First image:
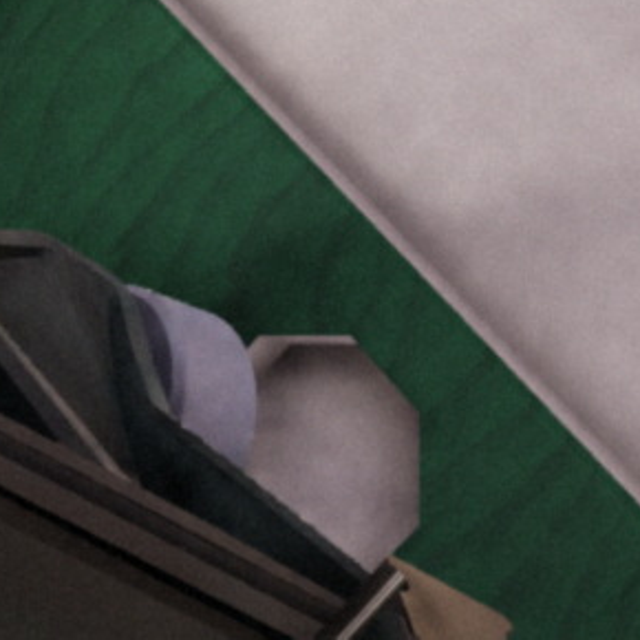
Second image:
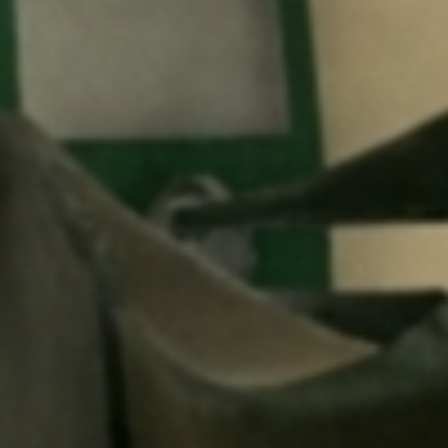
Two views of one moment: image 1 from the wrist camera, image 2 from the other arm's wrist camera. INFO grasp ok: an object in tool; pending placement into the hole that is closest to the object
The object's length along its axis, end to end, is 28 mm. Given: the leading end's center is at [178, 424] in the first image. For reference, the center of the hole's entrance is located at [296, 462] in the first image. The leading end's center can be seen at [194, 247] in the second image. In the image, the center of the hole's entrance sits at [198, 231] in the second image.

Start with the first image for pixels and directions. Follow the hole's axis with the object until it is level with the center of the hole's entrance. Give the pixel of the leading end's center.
[229, 432]
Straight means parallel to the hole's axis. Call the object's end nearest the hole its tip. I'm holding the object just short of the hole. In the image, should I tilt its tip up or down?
Up
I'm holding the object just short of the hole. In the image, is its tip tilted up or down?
Down
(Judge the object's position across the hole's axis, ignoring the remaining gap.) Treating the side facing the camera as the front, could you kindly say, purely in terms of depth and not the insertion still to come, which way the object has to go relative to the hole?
Toward the front
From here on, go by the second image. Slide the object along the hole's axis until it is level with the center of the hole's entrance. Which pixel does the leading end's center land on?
[171, 249]
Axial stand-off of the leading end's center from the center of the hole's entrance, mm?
11.6 mm
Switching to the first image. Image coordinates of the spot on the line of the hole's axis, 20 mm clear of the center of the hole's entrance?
[208, 450]
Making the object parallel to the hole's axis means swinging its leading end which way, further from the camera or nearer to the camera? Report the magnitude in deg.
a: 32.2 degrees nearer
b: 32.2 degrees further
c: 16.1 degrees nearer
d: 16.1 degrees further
d
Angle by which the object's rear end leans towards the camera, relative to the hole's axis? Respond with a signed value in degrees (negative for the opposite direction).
-16.1
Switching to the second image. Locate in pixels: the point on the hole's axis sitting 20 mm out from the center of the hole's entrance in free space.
[239, 226]
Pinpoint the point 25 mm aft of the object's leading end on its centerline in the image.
[220, 252]
